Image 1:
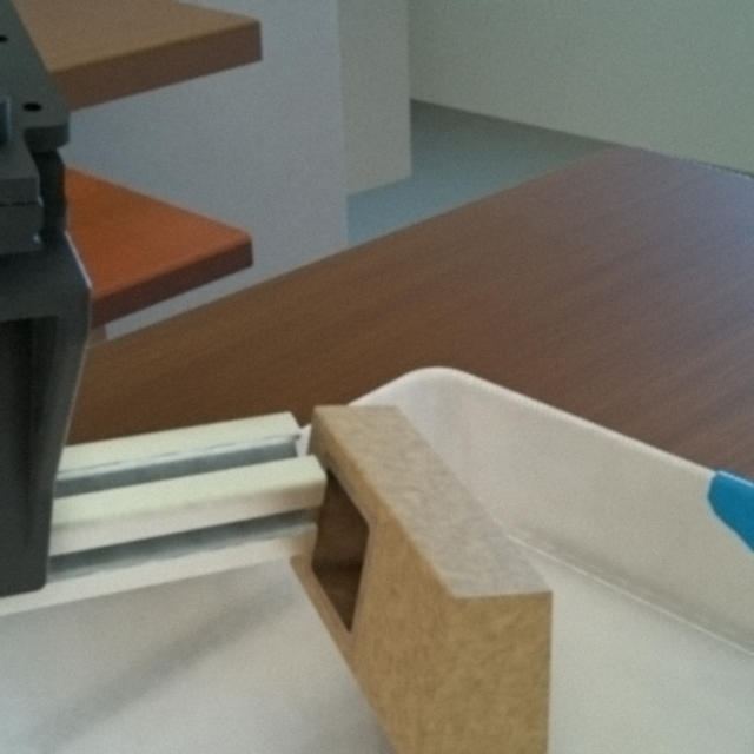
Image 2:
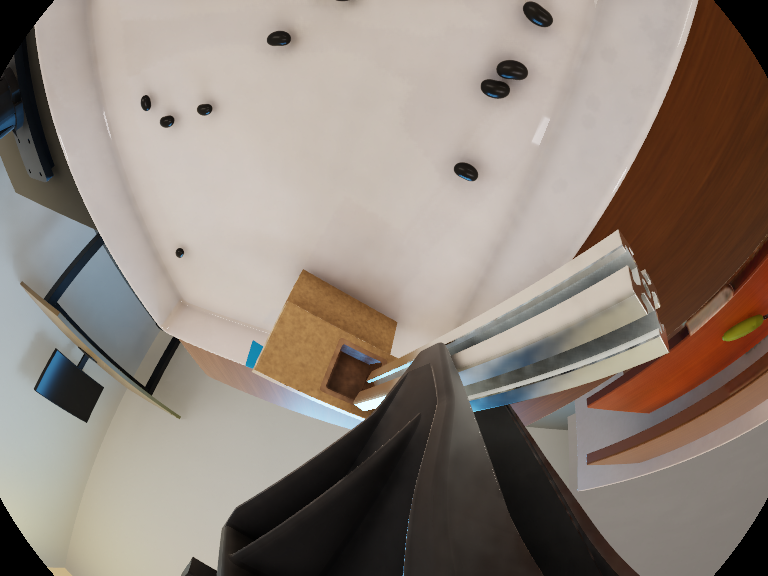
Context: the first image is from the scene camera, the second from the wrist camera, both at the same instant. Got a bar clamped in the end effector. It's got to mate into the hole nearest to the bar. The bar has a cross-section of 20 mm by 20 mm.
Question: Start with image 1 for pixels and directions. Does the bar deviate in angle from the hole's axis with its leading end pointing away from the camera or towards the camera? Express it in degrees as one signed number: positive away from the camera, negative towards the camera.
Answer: 0

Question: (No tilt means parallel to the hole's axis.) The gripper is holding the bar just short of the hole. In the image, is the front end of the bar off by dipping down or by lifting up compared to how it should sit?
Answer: up

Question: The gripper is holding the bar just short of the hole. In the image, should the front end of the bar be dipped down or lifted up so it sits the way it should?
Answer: down

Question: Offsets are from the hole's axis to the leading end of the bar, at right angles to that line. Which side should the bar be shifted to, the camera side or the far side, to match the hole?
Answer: The camera side, 8.8 mm.

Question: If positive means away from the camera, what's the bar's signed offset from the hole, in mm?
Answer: +8.8 mm

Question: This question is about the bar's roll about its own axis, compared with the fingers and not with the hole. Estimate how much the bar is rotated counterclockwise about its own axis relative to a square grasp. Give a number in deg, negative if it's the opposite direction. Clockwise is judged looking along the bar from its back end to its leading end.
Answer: -1

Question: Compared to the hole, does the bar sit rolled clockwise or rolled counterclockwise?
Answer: clockwise
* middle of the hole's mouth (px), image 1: (338, 548)
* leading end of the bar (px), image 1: (301, 481)
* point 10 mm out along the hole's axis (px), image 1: (288, 551)
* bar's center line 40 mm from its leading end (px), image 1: (96, 518)
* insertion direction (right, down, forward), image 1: [0.92, -0.01, 0.39]
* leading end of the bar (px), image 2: (379, 397)
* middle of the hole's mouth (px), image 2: (355, 374)
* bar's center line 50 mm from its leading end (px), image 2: (441, 378)
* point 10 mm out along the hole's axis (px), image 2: (363, 373)
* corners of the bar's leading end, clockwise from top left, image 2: (372, 369), (403, 392), (385, 425), (352, 403)
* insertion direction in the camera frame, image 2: [-0.47, 0.31, 0.82]
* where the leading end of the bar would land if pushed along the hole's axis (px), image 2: (375, 397)
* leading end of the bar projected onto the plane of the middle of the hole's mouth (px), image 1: (319, 481)

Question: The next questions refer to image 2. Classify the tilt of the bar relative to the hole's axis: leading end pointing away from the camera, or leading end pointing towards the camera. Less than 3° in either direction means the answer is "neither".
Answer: neither
